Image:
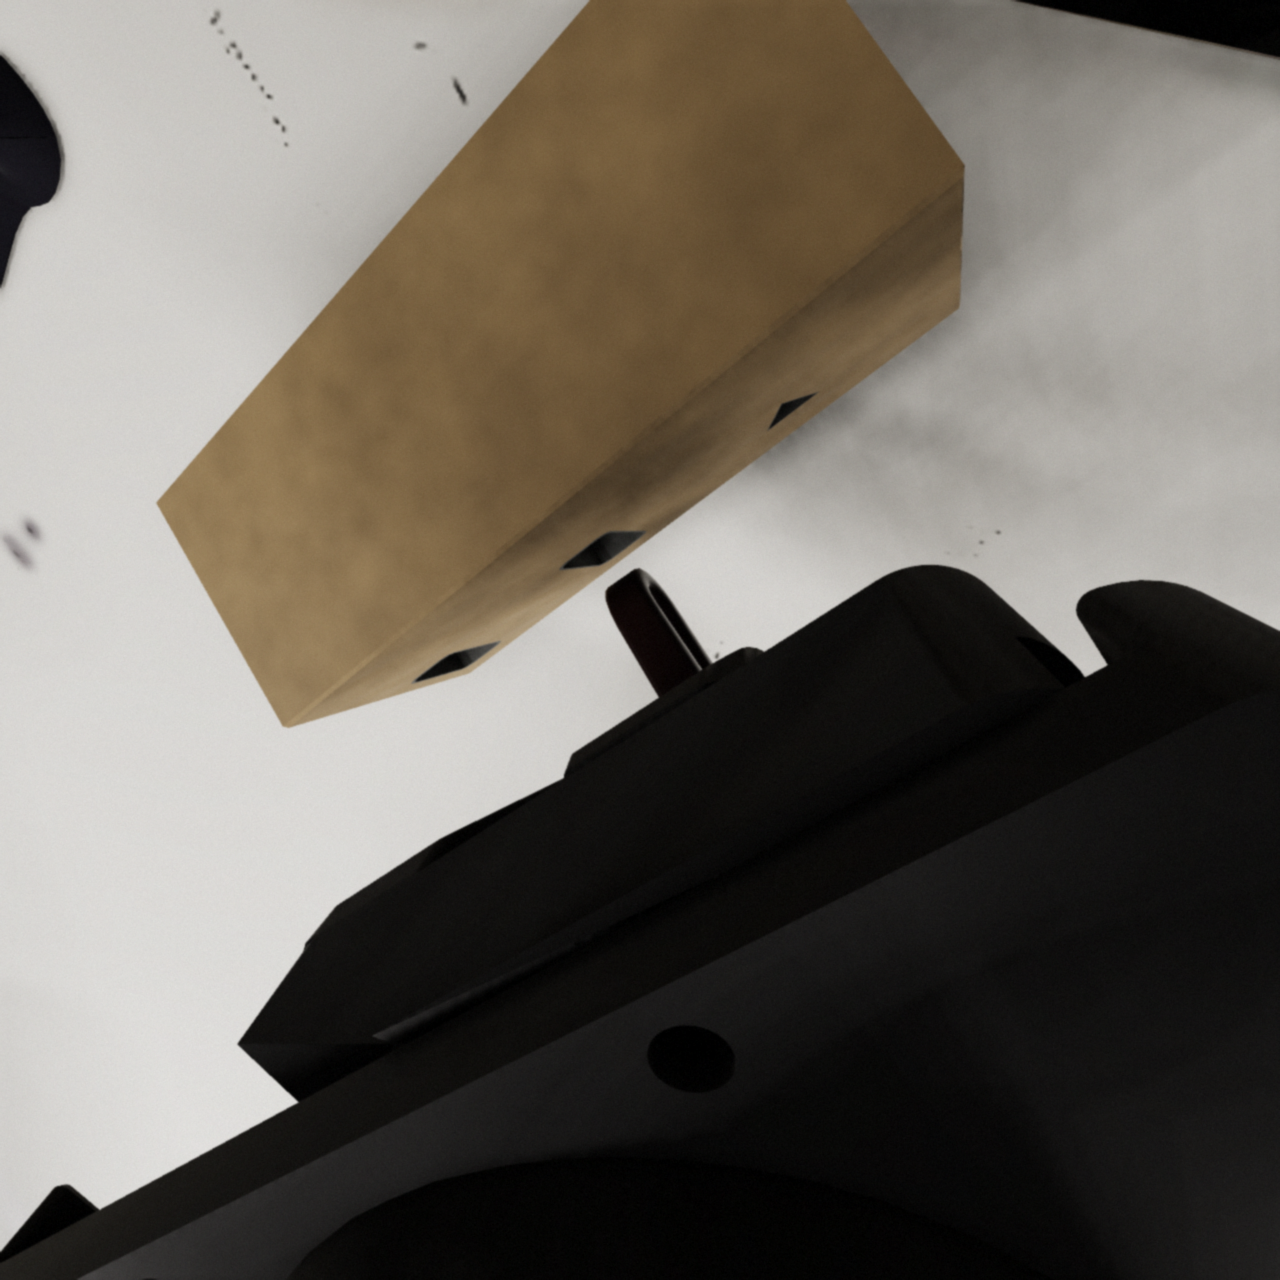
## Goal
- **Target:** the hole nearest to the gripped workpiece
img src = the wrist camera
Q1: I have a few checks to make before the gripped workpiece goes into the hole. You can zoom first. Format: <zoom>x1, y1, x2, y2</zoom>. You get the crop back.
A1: <zoom>520, 470, 720, 670</zoom>
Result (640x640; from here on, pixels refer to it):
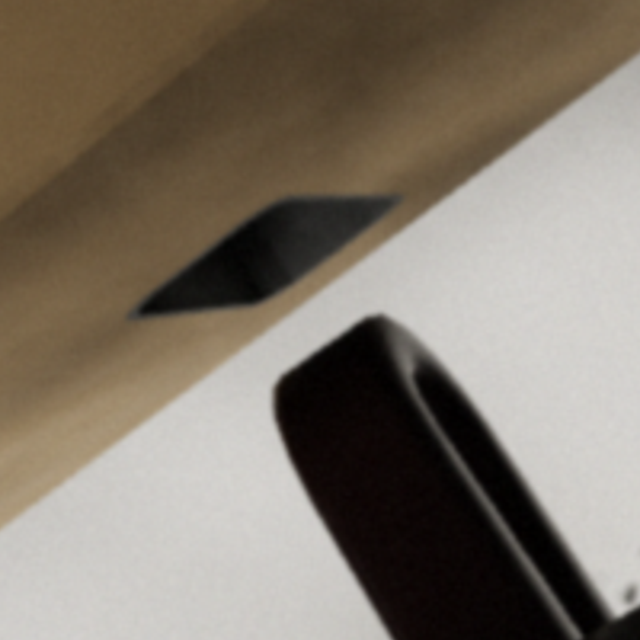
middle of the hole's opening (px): (271, 255)
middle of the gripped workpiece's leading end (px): (329, 342)
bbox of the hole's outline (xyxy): [125, 198, 404, 317]
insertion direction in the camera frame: [-0.53, -0.84, 0.09]
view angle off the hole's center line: 78 degrees
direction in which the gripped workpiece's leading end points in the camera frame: [-0.52, -0.84, 0.11]
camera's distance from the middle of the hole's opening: 14.2 cm
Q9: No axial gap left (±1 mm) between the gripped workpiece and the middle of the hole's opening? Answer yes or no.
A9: no
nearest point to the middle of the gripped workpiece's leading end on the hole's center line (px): (330, 349)
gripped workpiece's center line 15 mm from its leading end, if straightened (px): (468, 563)
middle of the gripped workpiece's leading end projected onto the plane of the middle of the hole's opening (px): (269, 247)
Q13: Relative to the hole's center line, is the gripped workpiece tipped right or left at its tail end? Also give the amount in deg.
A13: 0 degrees
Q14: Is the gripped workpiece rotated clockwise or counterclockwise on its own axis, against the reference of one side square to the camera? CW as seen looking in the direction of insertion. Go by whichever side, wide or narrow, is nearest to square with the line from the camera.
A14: counterclockwise
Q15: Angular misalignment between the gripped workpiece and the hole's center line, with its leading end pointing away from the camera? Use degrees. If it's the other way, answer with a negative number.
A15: 1
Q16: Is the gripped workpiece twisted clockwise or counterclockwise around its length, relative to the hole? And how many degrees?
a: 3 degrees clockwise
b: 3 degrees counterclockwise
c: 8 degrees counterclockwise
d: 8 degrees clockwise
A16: d
